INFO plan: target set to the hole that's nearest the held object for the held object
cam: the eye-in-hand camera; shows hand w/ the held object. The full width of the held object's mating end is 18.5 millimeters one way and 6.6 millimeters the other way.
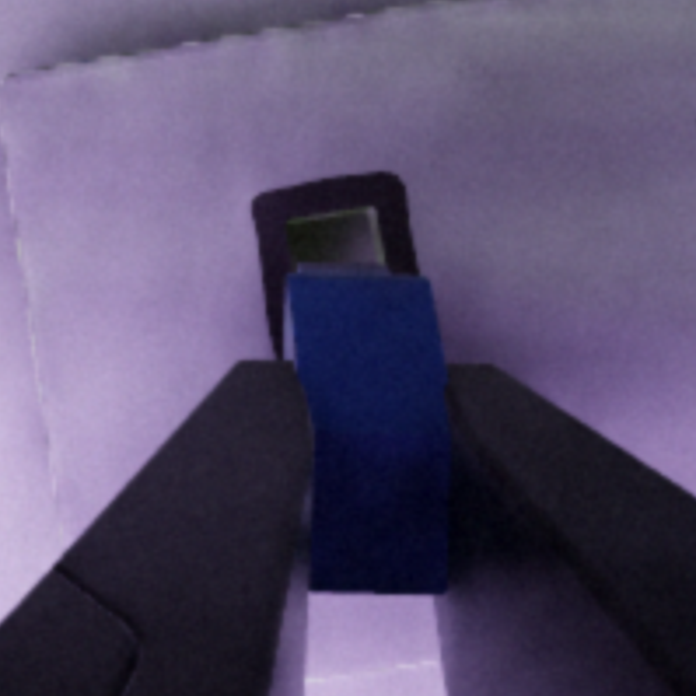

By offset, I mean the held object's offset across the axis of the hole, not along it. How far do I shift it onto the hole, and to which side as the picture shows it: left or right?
1 mm to the right

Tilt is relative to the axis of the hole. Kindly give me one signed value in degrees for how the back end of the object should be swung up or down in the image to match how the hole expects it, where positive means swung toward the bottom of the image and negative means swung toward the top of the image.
-14°

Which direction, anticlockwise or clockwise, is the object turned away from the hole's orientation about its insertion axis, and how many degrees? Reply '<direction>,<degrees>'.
clockwise,11

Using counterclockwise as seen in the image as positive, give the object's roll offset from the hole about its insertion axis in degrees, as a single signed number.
-11

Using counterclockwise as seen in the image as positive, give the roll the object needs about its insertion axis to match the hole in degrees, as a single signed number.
11

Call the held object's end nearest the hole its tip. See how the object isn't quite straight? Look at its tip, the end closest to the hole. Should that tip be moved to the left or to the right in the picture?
Right

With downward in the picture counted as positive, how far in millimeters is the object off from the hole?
+4 mm
